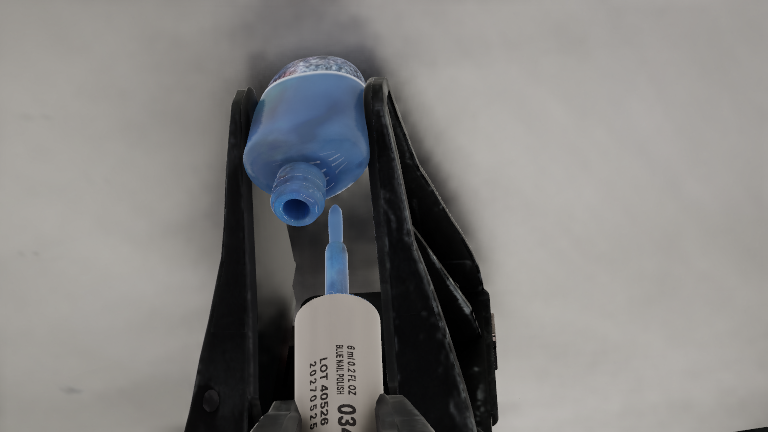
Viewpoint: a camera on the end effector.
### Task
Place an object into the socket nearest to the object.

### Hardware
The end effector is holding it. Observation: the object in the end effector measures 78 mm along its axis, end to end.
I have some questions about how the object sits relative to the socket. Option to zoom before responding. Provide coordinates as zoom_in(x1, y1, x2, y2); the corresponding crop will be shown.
zoom_in(230, 120, 430, 320)
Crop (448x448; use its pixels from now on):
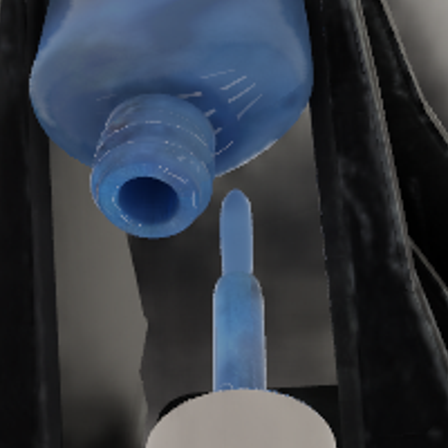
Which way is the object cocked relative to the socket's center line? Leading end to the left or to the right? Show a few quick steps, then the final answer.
Leading end at [235, 194]
30 mm back along its center line: [240, 416]
If it were straight, that would be at [209, 414]
The difference has a component of 30.9 px to the right
At about 11.23 px/mm, that's 30.9 / 11.23 = 2.8 mm
Its rear end leans asin(2.8 / 30) = 5° that way, so its leading end points to the left
Answer: left
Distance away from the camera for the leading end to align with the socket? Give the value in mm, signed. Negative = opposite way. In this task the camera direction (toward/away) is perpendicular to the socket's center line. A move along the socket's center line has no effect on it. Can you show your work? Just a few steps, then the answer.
Leading end at [235, 194], socket at [148, 201]
Gap along the axis ≈ 1.9 mm
Pushed straight in, it lands at [237, 182]
Its miss has a component of 31.7 px nearer to the camera
Scale that way ≈ 7.29 px/mm
Offset = 31.7 / 7.29 = 4.3 mm
Answer: 4.3
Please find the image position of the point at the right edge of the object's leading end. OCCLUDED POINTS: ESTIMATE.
[249, 195]
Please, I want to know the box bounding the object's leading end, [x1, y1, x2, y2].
[222, 184, 249, 204]
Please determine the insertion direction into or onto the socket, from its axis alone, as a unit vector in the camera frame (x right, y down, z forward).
[0.03, -0.66, 0.75]
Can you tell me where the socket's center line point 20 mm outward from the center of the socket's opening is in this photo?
[123, 339]
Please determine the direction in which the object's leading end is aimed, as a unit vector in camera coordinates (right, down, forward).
[-0.06, -0.67, 0.74]
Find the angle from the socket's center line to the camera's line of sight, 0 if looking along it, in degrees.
42
